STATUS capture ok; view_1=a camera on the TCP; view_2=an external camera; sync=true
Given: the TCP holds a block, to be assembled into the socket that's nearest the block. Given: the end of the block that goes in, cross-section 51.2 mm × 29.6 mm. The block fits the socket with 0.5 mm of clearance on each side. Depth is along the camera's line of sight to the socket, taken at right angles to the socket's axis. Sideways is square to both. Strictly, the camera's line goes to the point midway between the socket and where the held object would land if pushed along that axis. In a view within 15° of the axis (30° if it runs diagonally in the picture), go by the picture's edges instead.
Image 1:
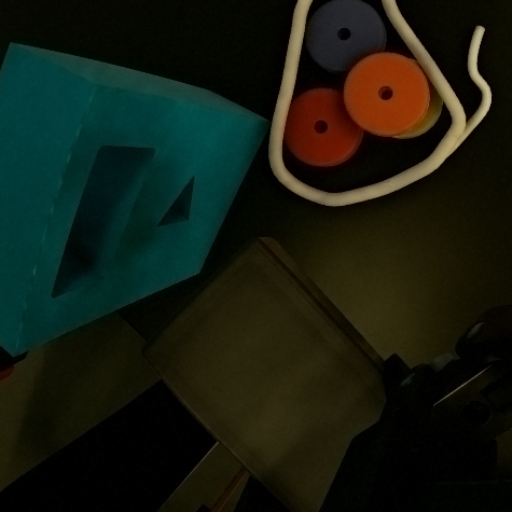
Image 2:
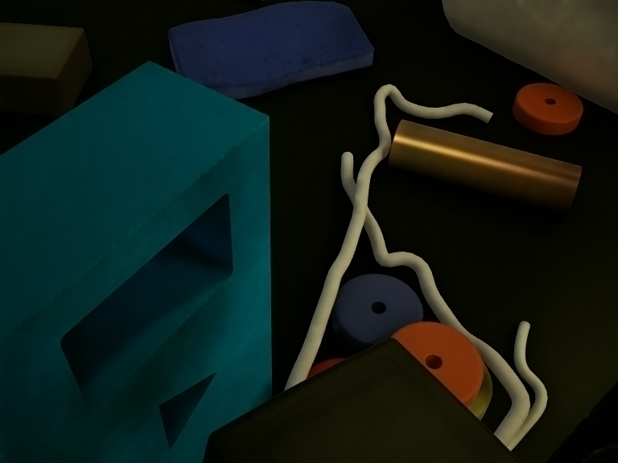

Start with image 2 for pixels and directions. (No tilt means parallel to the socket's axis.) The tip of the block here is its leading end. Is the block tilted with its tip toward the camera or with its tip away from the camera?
It's tilted 7° with its tip away from the camera.
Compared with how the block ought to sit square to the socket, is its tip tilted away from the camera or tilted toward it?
Away from the camera
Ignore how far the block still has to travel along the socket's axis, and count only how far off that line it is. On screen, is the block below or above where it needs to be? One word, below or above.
below
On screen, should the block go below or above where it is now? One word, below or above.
above
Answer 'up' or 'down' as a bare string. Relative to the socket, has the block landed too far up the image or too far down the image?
down
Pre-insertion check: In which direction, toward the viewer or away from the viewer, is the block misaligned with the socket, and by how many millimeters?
Away from the viewer, 4 mm
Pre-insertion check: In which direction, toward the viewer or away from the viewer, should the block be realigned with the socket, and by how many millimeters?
Toward the viewer, 4 mm
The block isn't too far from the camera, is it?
Yes, it is.
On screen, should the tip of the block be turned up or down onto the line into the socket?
down
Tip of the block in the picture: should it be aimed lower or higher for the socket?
lower
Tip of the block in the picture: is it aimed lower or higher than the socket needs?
higher
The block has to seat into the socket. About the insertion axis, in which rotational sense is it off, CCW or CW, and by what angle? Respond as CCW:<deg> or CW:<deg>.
CW:13
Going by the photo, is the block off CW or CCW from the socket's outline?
It's off 13° CW.
